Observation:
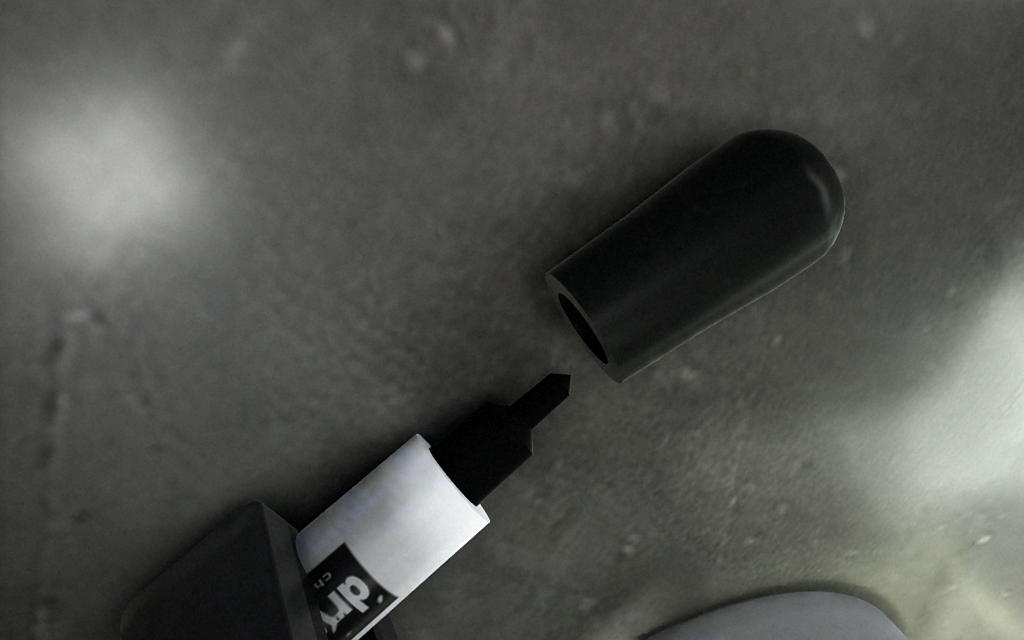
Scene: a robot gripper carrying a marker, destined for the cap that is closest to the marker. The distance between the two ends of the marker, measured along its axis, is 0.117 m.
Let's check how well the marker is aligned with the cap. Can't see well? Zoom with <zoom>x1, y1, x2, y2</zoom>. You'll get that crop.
<zoom>370, 220, 690, 540</zoom>
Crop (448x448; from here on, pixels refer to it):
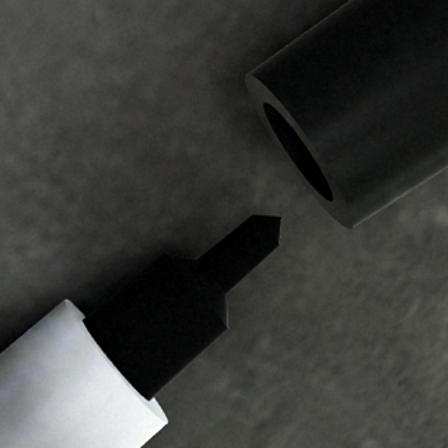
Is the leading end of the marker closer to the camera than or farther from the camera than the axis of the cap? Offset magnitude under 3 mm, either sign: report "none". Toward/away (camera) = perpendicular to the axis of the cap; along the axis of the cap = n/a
Farther
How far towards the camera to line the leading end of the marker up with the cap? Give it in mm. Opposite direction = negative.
9.7
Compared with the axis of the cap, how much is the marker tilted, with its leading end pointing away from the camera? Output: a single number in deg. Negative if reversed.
2
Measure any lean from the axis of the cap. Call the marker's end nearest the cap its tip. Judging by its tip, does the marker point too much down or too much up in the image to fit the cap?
up
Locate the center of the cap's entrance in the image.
(297, 151)
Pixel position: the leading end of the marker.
(281, 216)
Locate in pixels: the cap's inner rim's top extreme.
(263, 102)
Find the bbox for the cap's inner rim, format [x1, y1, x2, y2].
[262, 101, 332, 201]
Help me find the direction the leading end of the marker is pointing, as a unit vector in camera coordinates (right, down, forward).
[0.76, -0.64, 0.12]
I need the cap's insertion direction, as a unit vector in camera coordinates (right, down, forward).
[0.83, -0.55, 0.08]
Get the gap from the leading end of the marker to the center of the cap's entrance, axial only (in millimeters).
3.4 mm
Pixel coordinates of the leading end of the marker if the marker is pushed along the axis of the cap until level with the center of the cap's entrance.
(309, 197)
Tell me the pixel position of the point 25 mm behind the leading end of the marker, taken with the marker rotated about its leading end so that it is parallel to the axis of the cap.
(66, 363)
